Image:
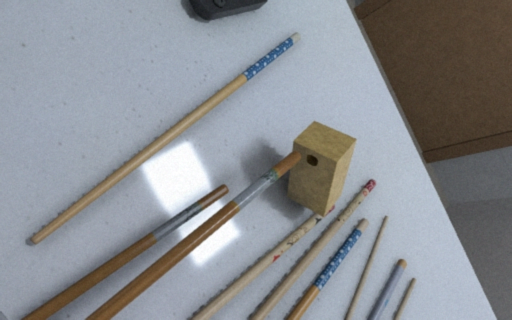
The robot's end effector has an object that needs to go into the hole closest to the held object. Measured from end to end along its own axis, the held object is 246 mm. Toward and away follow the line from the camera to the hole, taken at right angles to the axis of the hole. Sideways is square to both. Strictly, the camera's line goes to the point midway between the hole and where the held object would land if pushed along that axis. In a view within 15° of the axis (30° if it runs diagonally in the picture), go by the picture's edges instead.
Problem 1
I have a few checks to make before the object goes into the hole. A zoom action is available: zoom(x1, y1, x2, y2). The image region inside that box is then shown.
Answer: zoom(250, 100, 350, 200)
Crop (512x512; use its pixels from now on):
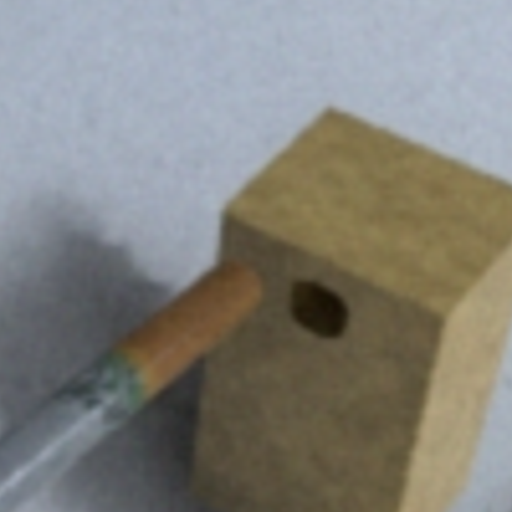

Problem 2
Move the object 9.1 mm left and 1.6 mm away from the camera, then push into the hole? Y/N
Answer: No. That move goes the wrong way. Swing the object's back end 4.4° right, pivoting on its leading end. Shift the object 9.1 mm right and 1.6 mm away from the camera. Then slide it straight in.

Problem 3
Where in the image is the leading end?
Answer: [241, 281]

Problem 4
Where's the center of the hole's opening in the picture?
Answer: [318, 309]

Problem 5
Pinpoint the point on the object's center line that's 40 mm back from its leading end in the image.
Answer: [24, 460]

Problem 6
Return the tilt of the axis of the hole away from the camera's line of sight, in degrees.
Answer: 48.0°

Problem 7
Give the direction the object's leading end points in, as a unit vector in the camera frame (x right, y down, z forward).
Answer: [0.66, -0.49, 0.57]

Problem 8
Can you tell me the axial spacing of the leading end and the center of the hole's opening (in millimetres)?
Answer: 6.7 mm

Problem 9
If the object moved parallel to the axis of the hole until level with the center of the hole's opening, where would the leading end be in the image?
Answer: [270, 252]

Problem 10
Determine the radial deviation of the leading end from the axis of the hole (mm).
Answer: 9.3 mm
